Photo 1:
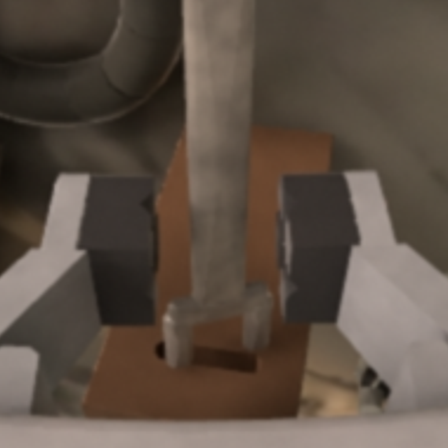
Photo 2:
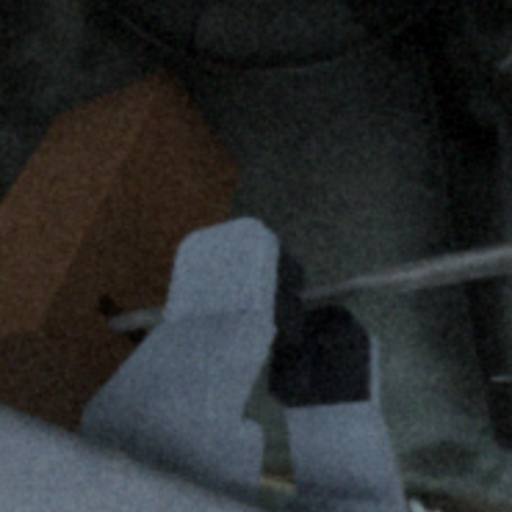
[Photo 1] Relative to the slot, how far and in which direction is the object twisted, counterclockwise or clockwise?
It's twisted 27° counterclockwise.

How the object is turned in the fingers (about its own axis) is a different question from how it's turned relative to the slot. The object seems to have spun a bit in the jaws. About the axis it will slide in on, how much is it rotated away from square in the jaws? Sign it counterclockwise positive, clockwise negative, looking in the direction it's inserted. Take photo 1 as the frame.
15°

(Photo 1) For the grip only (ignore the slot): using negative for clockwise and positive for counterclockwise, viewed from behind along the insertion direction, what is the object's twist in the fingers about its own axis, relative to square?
15°

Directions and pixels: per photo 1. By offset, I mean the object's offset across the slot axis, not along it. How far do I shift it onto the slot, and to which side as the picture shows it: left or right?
2.0 mm to the left

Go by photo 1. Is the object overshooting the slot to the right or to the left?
right
